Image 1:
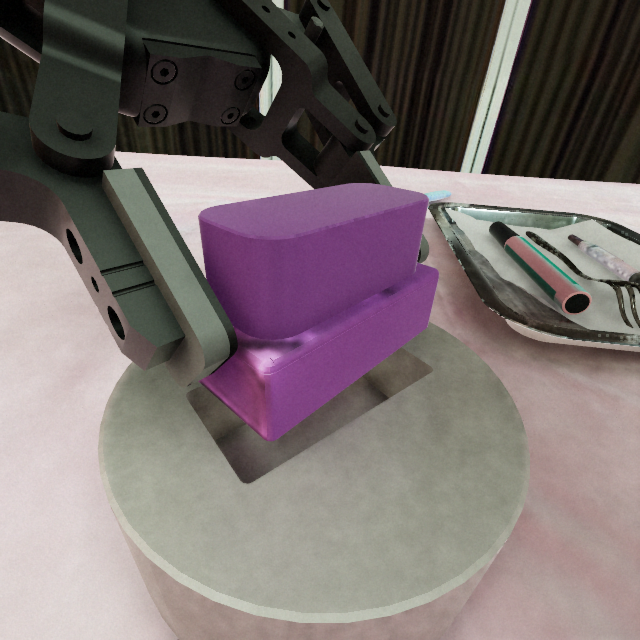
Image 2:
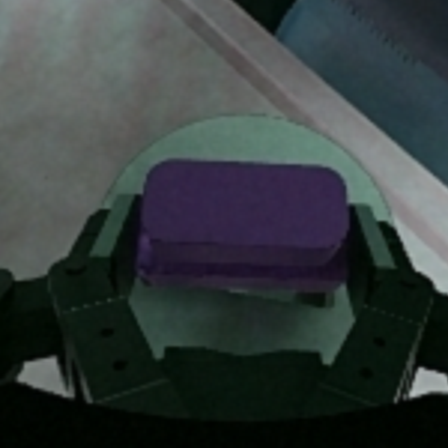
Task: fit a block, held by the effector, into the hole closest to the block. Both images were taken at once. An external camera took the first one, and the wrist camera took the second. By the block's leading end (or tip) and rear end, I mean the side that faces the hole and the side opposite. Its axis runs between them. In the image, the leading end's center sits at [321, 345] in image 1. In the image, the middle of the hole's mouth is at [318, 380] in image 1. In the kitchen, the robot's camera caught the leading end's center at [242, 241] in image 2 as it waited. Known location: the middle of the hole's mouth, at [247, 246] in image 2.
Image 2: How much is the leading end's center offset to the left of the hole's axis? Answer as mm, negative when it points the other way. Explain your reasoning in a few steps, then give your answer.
Leading end at [242, 241], hole at [247, 246]
Gap along the axis ≈ 10.3 mm
Pushed straight in, it lands at [241, 251]
Its miss has a component of 5.5 px left
Scale that way ≈ 2.86 px/mm
Offset = 5.5 / 2.86 = 1.9 mm
=> +1.9
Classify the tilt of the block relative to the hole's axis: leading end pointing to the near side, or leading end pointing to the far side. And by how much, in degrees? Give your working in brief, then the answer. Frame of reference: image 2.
If it were straight, the block would be seen about 18° from end-on
It's seen about 16° from end-on
Its rear end leans 18 - 16 = 2° to the near side, so its leading end points to the far side
=> Far side, 2°
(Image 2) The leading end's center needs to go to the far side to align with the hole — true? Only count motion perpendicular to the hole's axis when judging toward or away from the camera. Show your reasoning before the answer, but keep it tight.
Image 2: leading end at [242, 241], hole at [247, 246]
Image 1: leading end at [321, 345], hole at [318, 380]
Let g be the gap along the axis, d the offset away from image 2's camera, and s the offset to the right in image 2
s ≈ -1.9 mm
In image 2 it looks 1.3 mm out along the axis: 0.3 g + 0.95 d + 0.02 s = 1.3
In image 1 it looks 9.4 mm out along the axis: 0.75 g - 0.47 d - 0.47 s = 9.4
Solving: g = 10.2 mm, d = -1.8 mm
=> Yes
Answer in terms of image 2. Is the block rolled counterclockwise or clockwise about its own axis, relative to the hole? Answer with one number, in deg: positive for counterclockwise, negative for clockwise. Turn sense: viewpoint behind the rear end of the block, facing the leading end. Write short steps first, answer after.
Across its leading end, its midline runs from [147, 238] to [336, 245]
Matched to the hole, that would run from [149, 224] to [336, 259]
So it's rolled about 8° counterclockwise
=> +8
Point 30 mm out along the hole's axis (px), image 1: [326, 285]
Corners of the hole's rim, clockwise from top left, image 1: [183, 393], [360, 320], [435, 369], [244, 487]
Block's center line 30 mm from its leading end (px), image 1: [327, 238]
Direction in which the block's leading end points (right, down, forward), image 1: [-0.04, 0.86, 0.51]
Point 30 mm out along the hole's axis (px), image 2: [252, 216]
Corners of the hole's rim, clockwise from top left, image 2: [168, 187], [343, 219], [333, 310], [145, 275]
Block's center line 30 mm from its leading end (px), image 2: [245, 212]
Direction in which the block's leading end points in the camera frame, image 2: [-0.07, 0.43, 0.90]
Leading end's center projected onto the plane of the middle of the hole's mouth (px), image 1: [319, 374]
